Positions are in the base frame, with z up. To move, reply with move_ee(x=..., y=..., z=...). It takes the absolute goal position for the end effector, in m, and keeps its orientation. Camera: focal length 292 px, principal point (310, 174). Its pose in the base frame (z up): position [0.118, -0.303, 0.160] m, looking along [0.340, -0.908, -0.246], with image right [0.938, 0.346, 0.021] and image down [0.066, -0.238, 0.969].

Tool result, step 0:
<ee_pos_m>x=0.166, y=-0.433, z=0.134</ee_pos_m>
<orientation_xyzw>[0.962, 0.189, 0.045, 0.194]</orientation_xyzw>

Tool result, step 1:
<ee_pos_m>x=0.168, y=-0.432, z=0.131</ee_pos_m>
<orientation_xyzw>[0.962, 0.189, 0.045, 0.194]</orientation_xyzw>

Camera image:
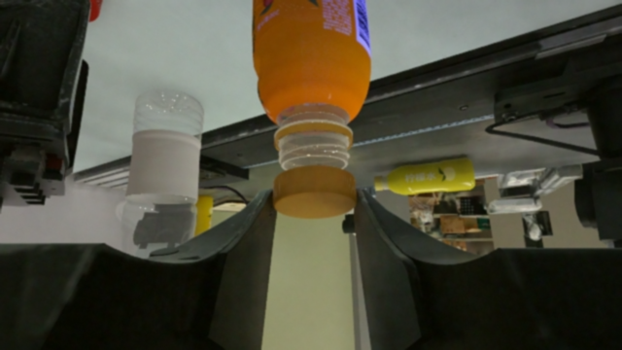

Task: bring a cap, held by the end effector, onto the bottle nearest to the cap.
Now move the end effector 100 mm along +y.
move_ee(x=0.168, y=-0.332, z=0.131)

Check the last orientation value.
[0.962, 0.189, 0.045, 0.194]

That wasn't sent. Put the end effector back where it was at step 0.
move_ee(x=0.166, y=-0.433, z=0.134)
